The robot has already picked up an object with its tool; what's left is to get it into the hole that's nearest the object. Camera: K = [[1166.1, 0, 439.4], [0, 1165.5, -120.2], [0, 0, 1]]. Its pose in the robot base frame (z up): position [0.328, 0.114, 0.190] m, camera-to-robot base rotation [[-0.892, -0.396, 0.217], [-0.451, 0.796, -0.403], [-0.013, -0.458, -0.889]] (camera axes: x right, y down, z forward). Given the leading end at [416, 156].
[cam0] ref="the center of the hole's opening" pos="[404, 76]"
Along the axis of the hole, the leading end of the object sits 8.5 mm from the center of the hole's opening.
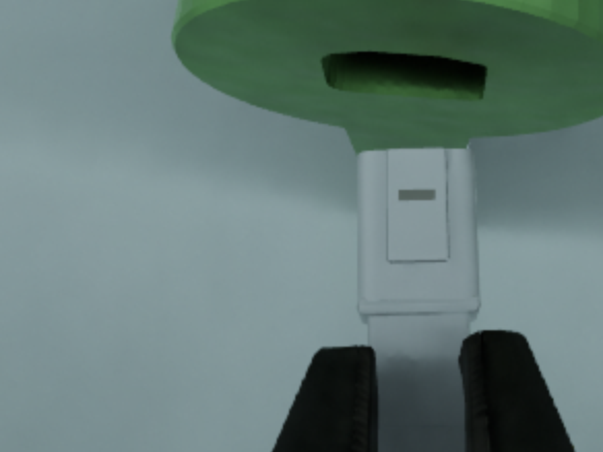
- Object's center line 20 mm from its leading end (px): [411, 387]
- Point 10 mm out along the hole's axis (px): [394, 176]
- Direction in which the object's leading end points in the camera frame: [0.02, -0.89, 0.45]
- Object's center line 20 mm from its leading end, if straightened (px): [397, 386]
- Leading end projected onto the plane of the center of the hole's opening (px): [424, 68]
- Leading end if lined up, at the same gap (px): [396, 161]
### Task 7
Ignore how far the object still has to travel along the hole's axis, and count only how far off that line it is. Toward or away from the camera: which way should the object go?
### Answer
Away from the camera
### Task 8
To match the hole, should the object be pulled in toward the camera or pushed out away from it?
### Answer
Pushed out
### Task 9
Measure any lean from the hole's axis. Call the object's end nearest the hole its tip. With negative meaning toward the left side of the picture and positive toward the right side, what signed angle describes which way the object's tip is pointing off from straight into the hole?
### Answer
-3.4°
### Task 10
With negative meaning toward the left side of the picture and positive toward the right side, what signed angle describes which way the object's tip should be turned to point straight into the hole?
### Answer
+3.4°
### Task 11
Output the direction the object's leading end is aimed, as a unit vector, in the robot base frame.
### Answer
[0.44, -0.90, 0.01]
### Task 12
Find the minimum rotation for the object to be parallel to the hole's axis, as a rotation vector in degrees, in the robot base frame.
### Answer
[1, 0, -3]
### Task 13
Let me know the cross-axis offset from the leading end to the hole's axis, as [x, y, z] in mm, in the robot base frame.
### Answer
[1.9, 0.8, -2.8]
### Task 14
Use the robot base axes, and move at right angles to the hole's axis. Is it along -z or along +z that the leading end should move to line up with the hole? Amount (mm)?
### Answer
-z, 2.8 mm
